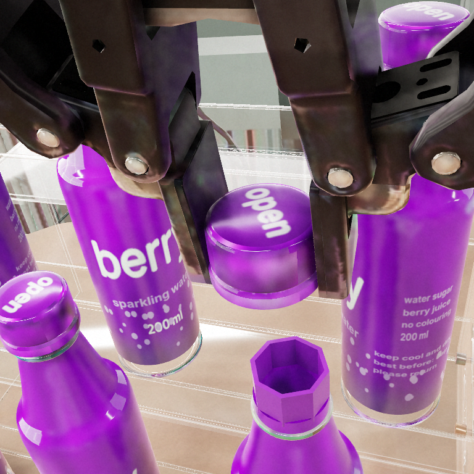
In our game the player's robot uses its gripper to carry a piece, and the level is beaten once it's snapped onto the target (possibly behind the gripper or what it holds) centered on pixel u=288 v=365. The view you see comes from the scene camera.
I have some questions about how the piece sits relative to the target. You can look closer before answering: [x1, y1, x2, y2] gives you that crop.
[120, 140, 410, 430]
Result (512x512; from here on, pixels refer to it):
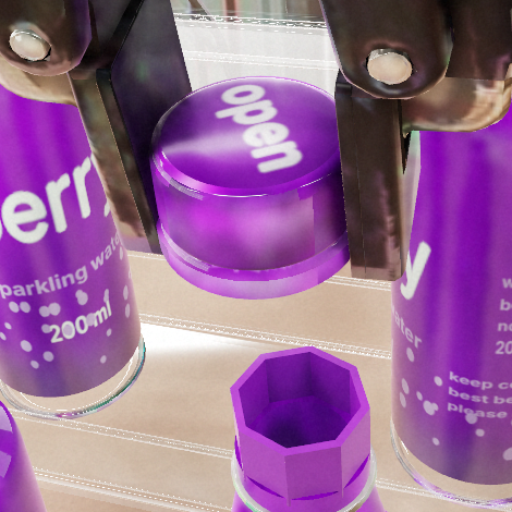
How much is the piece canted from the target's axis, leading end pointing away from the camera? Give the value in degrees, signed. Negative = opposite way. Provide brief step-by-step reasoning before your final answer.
Leading end at (259, 225)
10 mm back along its center line: (255, 171)
If it were straight, that would be at (254, 170)
The difference has a component of 1.2 px toward the camera
At about 4.41 px/mm, that's 1.2 / 4.41 = 0.3 mm
Its top leans asin(0.3 / 10) = 2° that way, so its leading end points away from the camera
So: +2
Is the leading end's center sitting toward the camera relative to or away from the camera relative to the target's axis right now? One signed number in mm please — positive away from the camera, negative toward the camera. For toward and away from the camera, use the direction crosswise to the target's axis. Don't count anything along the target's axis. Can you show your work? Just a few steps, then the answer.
Leading end at (259, 225), target at (298, 397)
Gap along the axis ≈ 41.4 mm
Pushed straight on, it lands at (276, 412)
Its miss has a component of 13.0 px toward the camera
Scale that way ≈ 4.67 px/mm
Offset = 13.0 / 4.67 = 2.8 mm
So: -2.8
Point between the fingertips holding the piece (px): (270, 210)
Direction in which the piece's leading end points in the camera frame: [0.10, 0.77, 0.63]
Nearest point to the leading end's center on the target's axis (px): (285, 211)
